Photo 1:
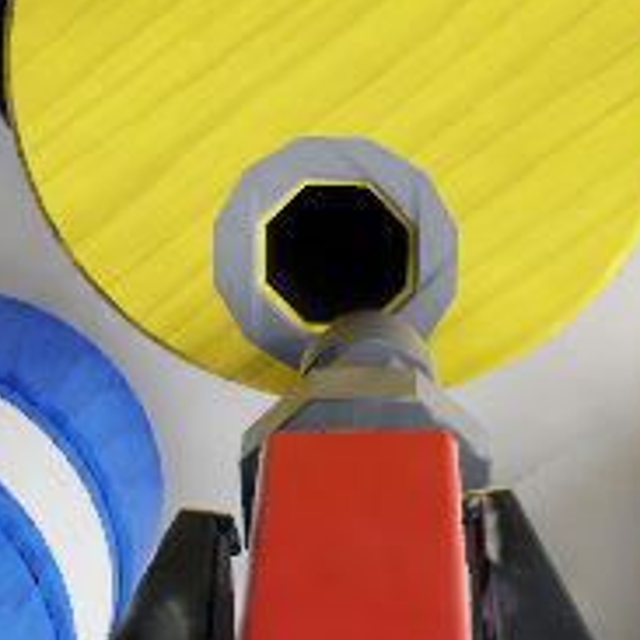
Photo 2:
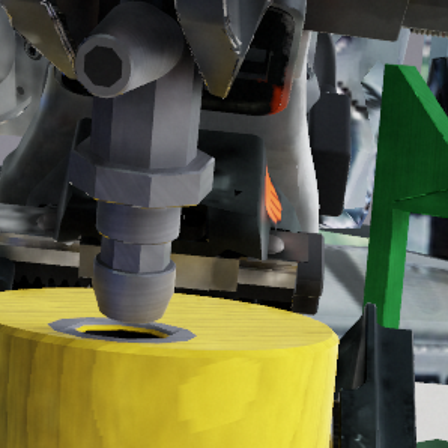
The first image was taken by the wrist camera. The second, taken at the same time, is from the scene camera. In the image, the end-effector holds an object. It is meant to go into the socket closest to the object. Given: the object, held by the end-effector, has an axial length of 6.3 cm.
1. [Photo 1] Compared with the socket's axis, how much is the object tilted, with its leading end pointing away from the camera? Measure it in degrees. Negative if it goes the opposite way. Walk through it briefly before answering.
Leading end at (369, 356)
30 mm back along its center line: (364, 553)
If it were straight, that would be at (332, 480)
The difference has a component of 61.3 px away from the camera
At about 12.71 px/mm, that's 61.3 / 12.71 = 4.8 mm
Its tail end leans asin(4.8 / 30) = 9° that way, so its leading end points towards the camera
Answer: -9

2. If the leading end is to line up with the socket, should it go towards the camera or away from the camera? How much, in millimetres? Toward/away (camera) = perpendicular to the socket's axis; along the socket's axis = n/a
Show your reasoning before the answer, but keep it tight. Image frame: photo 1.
Photo 1: leading end at (369, 356), socket at (335, 259)
Photo 2: leading end at (131, 312), socket at (122, 330)
Let g be the gap along the axis, d the offset away from photo 1's camera, and s the offset to the right in photo 1
s ≈ 5.8 mm
In photo 1 it looks 6.7 mm out along the axis: 0.26 g + 0.96 d - 0.07 s = 6.7
In photo 2 it looks 2.7 mm out along the axis: 0.99 g - 0.13 d - 0.09 s = 2.7
Solving: g = 4.1 mm, d = 6.3 mm
Answer: towards, 6.3 mm

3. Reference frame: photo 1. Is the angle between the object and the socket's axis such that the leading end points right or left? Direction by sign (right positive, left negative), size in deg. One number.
-8
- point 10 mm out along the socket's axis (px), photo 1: (322, 288)
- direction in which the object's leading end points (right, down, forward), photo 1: [0.05, -0.48, 0.88]
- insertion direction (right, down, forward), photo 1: [0.13, -0.29, 0.95]
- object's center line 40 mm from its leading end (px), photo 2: (151, 39)
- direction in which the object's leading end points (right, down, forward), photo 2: [-0.11, 0.88, 0.46]
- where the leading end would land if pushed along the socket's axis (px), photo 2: (129, 339)
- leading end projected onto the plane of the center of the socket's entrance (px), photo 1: (373, 343)

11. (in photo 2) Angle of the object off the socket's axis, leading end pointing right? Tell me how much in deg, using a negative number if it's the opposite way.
-1
